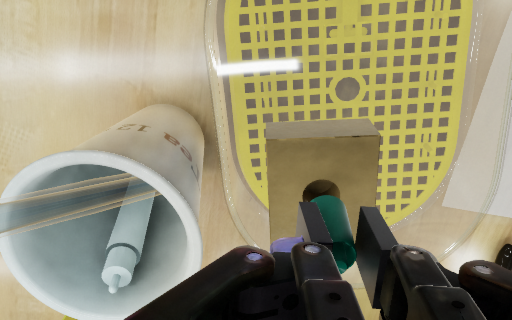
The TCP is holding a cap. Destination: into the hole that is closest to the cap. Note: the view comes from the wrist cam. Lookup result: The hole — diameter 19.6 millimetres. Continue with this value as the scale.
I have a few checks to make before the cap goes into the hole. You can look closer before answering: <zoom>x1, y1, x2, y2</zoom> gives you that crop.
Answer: <zoom>250, 150, 420, 320</zoom>
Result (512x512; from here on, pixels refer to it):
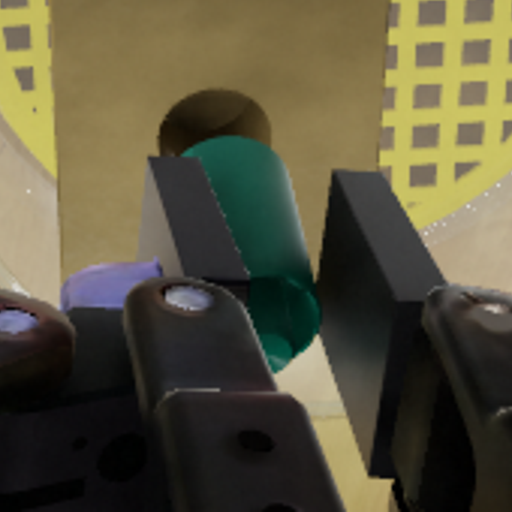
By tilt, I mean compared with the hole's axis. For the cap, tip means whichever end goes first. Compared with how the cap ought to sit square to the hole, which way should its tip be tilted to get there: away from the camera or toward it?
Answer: Away from the camera
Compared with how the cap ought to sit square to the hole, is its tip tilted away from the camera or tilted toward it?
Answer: Toward it
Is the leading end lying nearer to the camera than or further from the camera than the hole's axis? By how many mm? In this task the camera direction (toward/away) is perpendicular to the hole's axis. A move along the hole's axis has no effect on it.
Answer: 7.3 mm nearer
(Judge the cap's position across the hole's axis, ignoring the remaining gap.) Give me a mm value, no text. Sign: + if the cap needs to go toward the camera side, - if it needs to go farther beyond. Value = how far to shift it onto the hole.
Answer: -7.3
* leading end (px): (226, 188)
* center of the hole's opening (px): (214, 140)
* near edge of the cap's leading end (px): (213, 137)
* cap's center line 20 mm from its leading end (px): (246, 273)
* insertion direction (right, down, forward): [0.02, -0.40, 0.92]
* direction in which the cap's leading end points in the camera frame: [0.02, -0.46, 0.89]
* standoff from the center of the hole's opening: 28.4 mm
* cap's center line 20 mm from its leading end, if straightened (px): (246, 264)
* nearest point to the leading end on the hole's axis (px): (237, 228)
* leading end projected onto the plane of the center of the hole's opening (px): (205, 103)
